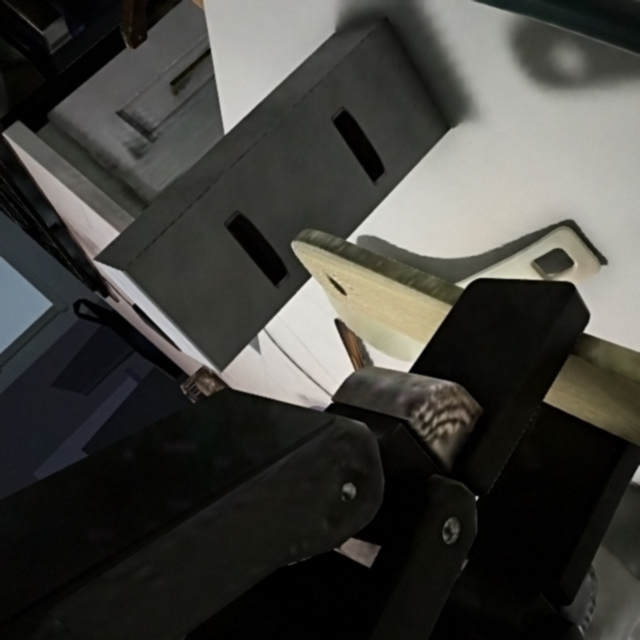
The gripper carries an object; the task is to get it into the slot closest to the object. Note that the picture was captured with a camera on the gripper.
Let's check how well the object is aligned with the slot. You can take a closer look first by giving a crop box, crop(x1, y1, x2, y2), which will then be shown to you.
crop(100, 70, 440, 410)
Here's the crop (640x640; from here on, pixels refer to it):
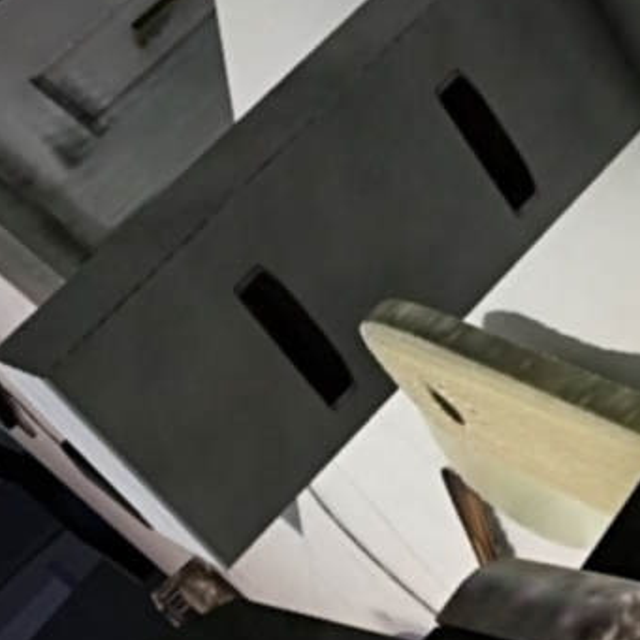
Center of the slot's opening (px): (299, 337)
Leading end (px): (396, 357)
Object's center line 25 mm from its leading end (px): (471, 387)
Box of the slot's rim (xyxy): [240, 273, 351, 402]
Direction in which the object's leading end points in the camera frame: [-0.44, -0.25, 0.86]
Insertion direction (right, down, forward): [-0.52, -0.17, 0.84]
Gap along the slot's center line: 30 mm
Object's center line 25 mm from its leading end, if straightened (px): (484, 374)
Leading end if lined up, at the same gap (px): (382, 353)
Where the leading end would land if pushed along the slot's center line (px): (312, 341)
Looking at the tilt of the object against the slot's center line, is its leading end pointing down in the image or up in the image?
Up
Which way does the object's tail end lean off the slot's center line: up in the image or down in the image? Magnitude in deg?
5° down
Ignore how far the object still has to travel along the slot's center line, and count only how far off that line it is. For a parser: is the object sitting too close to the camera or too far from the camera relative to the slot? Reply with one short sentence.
It is too far from the camera.
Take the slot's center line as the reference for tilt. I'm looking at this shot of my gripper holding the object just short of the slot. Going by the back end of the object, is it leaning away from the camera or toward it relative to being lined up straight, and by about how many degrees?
Toward the camera, 4°
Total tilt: 6°
